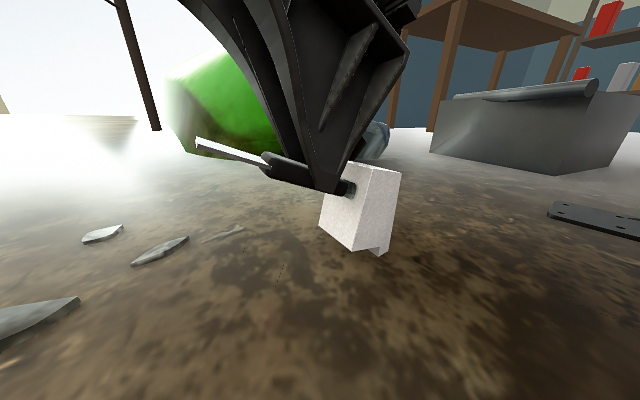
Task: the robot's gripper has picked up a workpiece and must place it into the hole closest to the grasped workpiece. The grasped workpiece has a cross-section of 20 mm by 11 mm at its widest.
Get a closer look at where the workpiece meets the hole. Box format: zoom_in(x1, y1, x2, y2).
zoom_in(230, 90, 420, 280)
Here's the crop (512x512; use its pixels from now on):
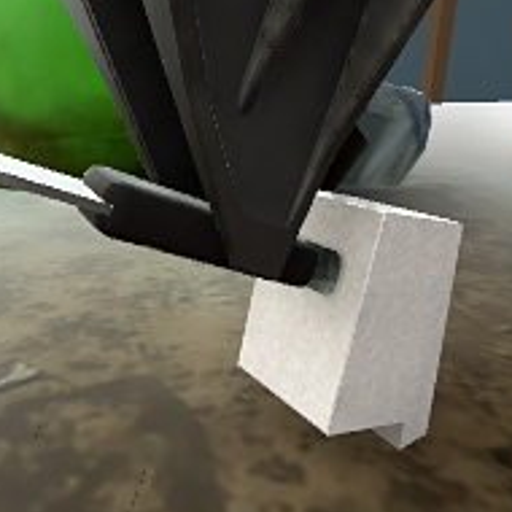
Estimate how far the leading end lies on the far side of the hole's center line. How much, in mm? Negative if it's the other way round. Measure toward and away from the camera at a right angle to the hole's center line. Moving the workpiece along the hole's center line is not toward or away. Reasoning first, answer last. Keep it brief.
Leading end at (297, 259), hole at (312, 265)
Gap along the axis ≈ 7.6 mm
Pushed straight in, it lands at (319, 261)
Its miss has a component of 7.5 px nearer to the camera
Scale that way ≈ 2.56 px/mm
Offset = 7.5 / 2.56 = 2.9 mm
=> -2.9
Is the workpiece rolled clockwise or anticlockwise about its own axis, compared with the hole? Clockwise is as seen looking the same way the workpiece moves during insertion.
Clockwise
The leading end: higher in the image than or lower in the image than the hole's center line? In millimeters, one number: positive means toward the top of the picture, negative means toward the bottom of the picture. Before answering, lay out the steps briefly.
Leading end at (297, 259), hole at (312, 265)
Gap along the axis ≈ 7.6 mm
Pushed straight in, it lands at (319, 261)
Its miss has a component of 4.8 px toward the top of the picture
Scale that way ≈ 3.78 px/mm
Offset = 4.8 / 3.78 = 1.3 mm
=> 1.3
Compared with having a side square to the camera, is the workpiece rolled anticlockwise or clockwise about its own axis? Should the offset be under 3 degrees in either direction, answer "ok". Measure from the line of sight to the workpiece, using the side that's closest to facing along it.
Clockwise
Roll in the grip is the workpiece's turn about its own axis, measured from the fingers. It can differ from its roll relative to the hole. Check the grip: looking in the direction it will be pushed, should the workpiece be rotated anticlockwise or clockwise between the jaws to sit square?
It should be rotated anticlockwise between the jaws.
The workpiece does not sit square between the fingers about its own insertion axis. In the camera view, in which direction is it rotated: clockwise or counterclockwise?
Clockwise
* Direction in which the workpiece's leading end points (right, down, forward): [0.78, 0.18, 0.60]
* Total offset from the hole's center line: 3.2 mm
